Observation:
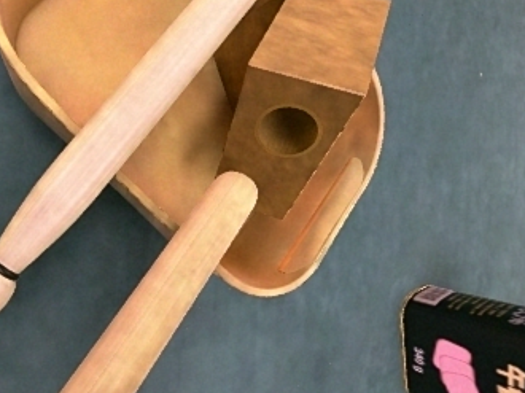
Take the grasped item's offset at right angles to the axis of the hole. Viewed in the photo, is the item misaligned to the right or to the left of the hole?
Left
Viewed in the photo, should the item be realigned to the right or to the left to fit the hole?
Right
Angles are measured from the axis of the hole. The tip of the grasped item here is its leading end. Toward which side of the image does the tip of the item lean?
Right
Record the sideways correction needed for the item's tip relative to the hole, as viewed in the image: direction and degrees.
Left, 7°
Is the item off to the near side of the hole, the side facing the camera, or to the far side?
far
